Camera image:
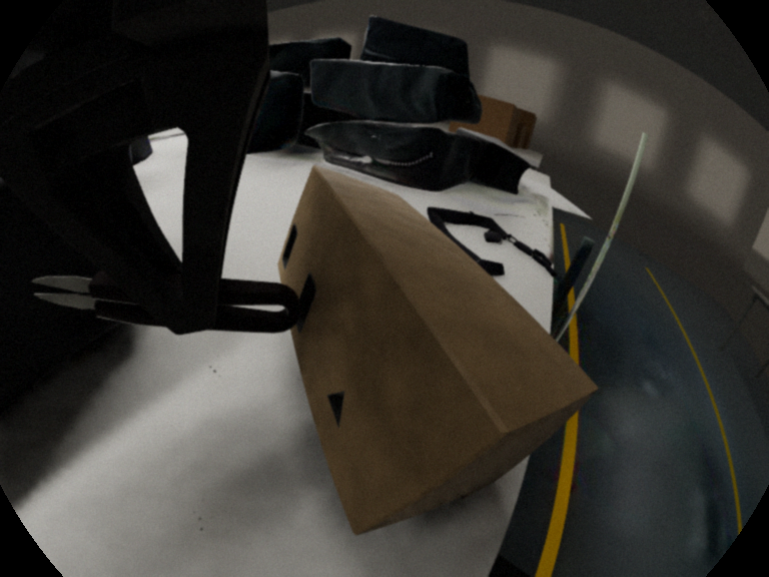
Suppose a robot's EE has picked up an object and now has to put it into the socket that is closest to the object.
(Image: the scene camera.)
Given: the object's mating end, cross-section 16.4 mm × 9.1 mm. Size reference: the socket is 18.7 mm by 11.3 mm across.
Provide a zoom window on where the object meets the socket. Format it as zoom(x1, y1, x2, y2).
zoom(160, 240, 330, 410)
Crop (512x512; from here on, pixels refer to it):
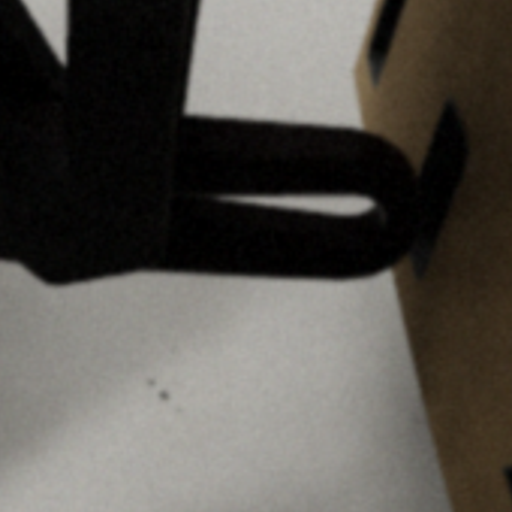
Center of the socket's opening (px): (433, 190)
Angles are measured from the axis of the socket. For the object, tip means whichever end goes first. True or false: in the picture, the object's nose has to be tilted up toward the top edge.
False
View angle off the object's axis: 80°
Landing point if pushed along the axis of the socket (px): (435, 211)
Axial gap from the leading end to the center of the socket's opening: 1.9 mm
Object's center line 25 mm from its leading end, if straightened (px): (199, 179)
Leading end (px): (420, 209)
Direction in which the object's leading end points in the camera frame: [0.90, 0.07, 0.43]
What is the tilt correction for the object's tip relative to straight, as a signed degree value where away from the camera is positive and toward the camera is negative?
+8°
